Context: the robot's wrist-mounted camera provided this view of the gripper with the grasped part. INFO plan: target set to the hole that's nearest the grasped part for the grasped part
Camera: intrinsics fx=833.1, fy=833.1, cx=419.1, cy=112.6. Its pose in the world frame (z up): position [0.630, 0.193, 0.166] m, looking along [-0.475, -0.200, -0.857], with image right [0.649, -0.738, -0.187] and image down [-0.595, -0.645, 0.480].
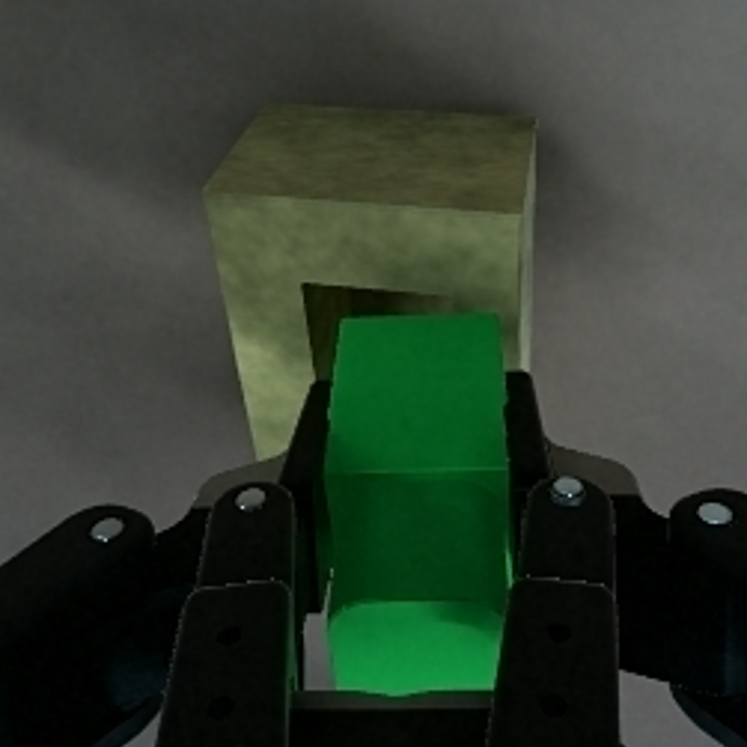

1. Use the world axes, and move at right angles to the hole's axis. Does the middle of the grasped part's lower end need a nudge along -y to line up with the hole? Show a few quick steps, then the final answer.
Move right ≈ -10.3 mm, along [0.52, -0.86, 0.00]
Move to the far side ≈ 2.0 mm, along [-0.86, -0.52, 0.00]
y: -10.3 × -0.86 + 2.0 × -0.52 = 7.8 mm
Answer: no
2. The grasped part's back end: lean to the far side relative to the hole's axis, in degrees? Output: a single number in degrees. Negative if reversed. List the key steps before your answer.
If it were straight, the grasped part would be seen about 51° from end-on
It's seen about 49° from end-on
Its back end leans 51 - 49 = 2° to the near side, so its leading end points to the far side
Answer: -2
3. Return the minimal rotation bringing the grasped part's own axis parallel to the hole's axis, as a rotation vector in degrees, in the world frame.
[-7, -7, 0]
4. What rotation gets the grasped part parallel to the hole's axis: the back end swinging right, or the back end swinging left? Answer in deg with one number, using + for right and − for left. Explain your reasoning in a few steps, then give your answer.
Leading end at (427, 425)
50 mm back along its center line: (425, 671)
If it were straight, that would be at (373, 669)
The difference has a component of 51.6 px right
At about 6.15 px/mm, that's 51.6 / 6.15 = 8.4 mm
Its back end leans asin(8.4 / 50) = 10° that way, so its leading end points left
Answer: -10
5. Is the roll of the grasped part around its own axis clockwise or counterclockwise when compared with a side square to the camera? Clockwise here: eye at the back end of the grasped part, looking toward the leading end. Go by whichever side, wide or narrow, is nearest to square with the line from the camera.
counterclockwise
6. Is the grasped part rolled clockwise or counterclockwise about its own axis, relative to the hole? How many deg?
counterclockwise, 1 deg
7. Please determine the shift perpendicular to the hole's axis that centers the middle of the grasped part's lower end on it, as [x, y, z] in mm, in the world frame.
[-7.0, 7.8, 0.0]
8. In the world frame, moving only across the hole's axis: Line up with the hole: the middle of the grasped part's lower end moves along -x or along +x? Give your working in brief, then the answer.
Move right ≈ -10.3 mm, along [0.52, -0.86, 0.00]
Move to the far side ≈ 2.0 mm, along [-0.86, -0.52, 0.00]
x: -10.3 × 0.52 + 2.0 × -0.86 = -7.1 mm
Answer: -x
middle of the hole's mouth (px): (385, 399)
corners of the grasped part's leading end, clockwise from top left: (340, 316), (498, 311), (501, 519), (367, 522)
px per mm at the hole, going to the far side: 3.1
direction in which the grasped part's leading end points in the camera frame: [0.01, -0.47, 0.88]
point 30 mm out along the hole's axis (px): (351, 519)
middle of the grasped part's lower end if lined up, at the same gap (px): (380, 419)
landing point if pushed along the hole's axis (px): (431, 405)
